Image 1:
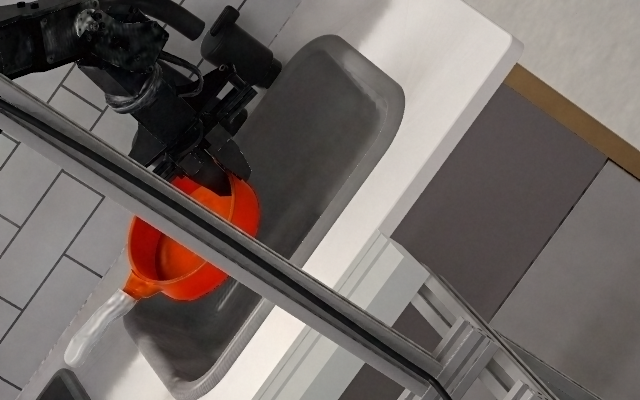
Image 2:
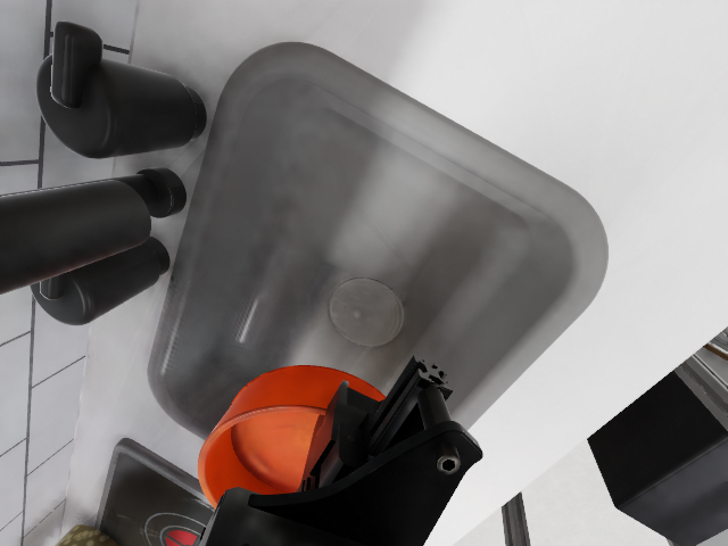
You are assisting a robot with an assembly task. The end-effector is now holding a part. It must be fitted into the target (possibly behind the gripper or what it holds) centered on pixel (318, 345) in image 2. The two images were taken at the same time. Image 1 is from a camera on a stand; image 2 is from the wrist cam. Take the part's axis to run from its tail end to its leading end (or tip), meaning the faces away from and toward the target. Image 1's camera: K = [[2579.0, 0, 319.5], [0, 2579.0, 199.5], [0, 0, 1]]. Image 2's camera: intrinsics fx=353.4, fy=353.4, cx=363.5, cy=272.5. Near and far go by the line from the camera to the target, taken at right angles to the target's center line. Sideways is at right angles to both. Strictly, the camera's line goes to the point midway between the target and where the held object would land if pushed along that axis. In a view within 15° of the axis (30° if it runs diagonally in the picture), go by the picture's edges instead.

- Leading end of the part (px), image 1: [205, 238]
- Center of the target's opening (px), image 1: [252, 209]
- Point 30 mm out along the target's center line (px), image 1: [217, 186]
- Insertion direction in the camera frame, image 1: [0.74, 0.48, 0.47]
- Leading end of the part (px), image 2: [312, 437]
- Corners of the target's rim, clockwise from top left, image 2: [250, 41], [616, 248], [358, 526], [149, 401]
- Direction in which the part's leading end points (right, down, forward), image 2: [0.02, -0.41, 0.91]
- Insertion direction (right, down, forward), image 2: [0.24, -0.37, 0.90]
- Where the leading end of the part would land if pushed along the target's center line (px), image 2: [329, 401]
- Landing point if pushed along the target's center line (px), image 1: [235, 257]
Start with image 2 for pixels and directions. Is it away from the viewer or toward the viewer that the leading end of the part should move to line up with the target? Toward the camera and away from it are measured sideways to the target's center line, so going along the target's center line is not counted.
Toward
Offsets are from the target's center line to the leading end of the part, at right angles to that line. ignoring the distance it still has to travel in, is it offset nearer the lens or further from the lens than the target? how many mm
further from the lens, 30.1 mm
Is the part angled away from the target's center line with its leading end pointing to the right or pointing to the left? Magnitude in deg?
Left, 12.3°
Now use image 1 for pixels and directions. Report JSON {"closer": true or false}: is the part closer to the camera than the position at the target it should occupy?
{"closer": true}
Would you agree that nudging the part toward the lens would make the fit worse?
Yes
